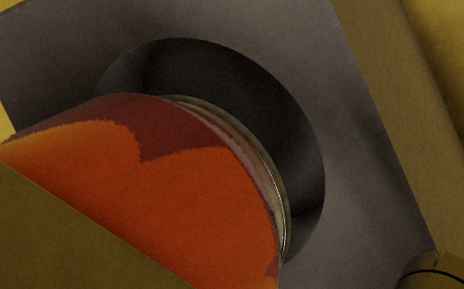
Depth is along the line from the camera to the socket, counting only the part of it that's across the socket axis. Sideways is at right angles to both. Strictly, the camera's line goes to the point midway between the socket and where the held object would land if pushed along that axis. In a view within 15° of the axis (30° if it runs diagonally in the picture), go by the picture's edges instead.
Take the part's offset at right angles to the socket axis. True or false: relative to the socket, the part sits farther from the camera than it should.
True

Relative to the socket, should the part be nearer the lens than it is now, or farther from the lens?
Nearer

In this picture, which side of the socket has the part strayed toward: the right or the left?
It has strayed toward the right.

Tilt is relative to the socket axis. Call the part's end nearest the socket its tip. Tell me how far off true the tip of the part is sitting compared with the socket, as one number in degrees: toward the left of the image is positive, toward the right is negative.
-8°

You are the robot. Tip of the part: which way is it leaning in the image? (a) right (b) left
a
